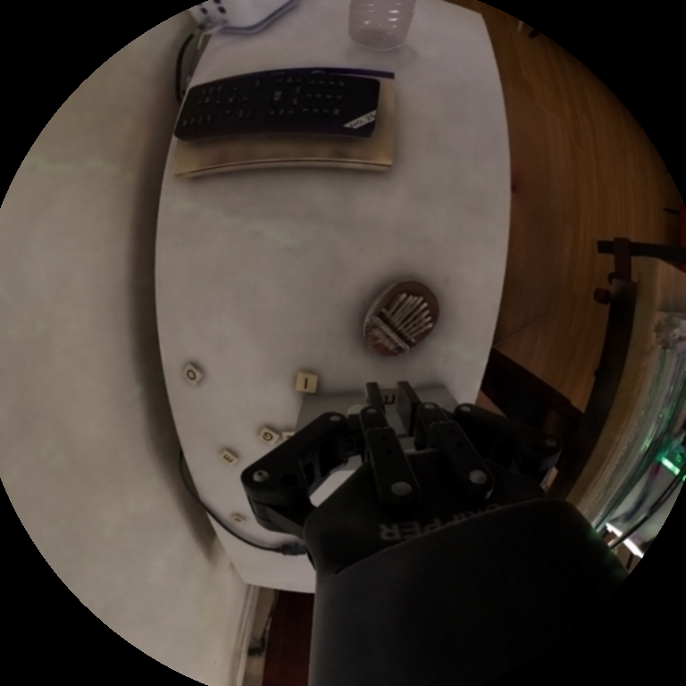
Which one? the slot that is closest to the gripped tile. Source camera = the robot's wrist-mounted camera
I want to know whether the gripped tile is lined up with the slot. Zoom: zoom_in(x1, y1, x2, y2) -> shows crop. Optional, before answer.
zoom_in(330, 360, 430, 460)
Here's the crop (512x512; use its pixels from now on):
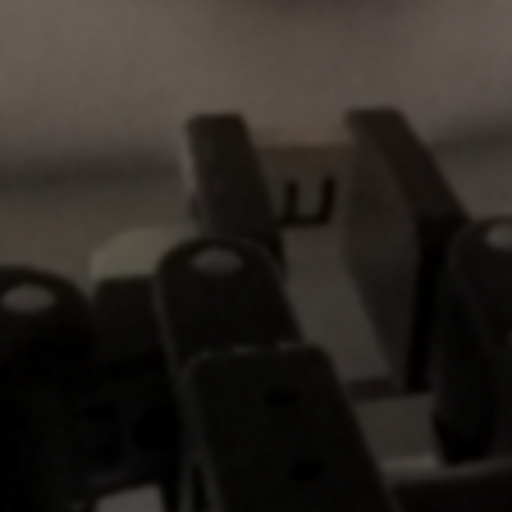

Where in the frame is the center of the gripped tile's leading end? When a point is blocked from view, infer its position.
[282, 249]

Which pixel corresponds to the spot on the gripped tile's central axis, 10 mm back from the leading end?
[287, 192]

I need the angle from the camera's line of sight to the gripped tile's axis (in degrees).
49

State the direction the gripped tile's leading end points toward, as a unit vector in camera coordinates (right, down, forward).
[0.02, 0.90, 0.44]

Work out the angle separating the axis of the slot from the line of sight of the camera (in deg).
52

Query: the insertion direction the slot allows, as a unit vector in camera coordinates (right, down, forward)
[0.07, 0.95, 0.29]

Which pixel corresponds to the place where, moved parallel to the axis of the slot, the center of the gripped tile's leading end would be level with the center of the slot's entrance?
[280, 389]

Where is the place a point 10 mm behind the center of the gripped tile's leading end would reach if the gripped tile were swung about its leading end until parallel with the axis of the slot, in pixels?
[282, 186]

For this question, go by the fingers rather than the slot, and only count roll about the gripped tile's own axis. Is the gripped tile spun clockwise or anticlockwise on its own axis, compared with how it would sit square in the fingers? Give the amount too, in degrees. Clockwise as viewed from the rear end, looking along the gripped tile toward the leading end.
0°

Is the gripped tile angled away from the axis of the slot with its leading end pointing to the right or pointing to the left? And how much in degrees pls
4° left

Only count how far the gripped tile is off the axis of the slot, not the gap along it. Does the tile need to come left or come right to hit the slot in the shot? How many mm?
Right, 11.3 mm

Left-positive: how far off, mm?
11.3 mm

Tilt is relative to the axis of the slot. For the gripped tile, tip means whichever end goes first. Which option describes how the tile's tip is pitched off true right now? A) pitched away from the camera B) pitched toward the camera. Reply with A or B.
A

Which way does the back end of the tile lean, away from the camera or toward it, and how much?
Toward the camera, 8 degrees.
